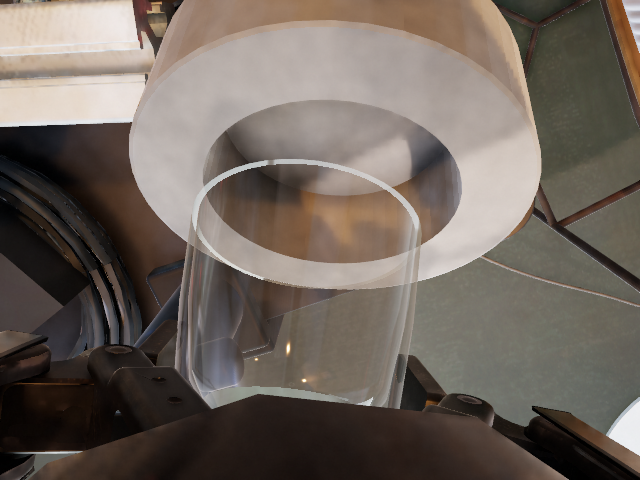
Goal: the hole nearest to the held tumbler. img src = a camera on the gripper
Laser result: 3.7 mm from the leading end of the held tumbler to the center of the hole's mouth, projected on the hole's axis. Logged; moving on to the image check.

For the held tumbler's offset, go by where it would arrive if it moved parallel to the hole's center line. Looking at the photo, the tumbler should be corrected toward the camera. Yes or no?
Yes
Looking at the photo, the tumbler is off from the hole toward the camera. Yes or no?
No
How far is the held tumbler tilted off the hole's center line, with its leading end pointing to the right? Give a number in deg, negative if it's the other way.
1
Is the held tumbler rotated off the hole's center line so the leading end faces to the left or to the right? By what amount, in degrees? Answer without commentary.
1° right
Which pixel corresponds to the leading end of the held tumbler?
(306, 235)
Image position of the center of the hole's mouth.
(330, 198)
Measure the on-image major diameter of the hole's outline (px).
260
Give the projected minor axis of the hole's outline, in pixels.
162
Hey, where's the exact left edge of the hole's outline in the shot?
(203, 186)
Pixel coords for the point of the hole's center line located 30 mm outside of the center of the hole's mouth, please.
(324, 281)
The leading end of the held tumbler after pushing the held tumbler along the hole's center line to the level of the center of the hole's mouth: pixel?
(306, 226)
